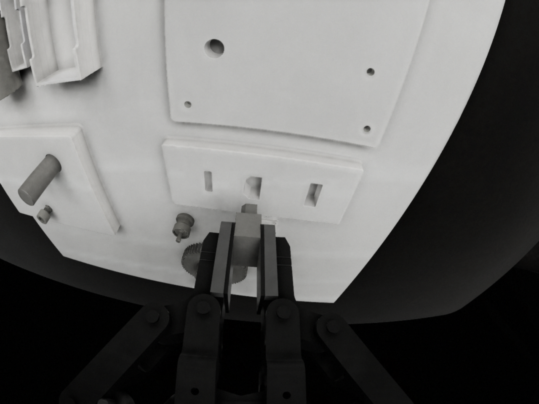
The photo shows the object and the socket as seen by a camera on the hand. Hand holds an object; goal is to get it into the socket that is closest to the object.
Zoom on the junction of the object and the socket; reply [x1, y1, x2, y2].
[180, 140, 320, 280]
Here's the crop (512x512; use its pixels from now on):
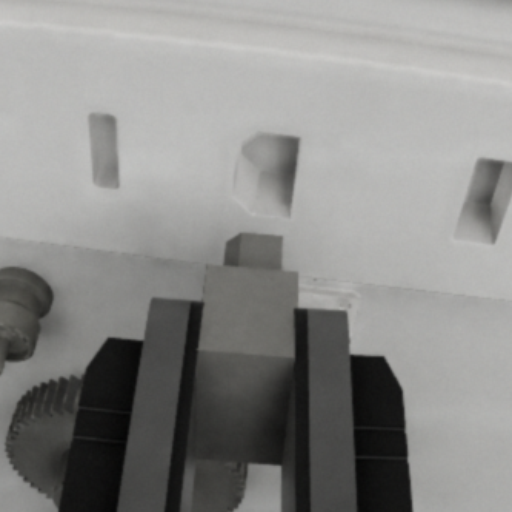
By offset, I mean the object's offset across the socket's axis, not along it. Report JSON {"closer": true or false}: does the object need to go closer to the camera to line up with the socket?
{"closer": false}
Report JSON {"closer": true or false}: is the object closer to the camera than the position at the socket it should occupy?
{"closer": true}
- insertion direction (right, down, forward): [0.06, -0.72, 0.70]
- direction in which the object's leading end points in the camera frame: [-0.02, -0.61, 0.79]
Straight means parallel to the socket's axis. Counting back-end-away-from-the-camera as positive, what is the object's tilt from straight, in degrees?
-9 degrees
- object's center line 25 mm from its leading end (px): [242, 406]
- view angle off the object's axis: 41°
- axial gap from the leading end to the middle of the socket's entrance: 23.5 mm
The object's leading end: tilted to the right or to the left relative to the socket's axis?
left
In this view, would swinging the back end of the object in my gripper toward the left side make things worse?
No
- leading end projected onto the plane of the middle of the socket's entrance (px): [268, 169]
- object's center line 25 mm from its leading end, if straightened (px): [229, 422]
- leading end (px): [250, 277]
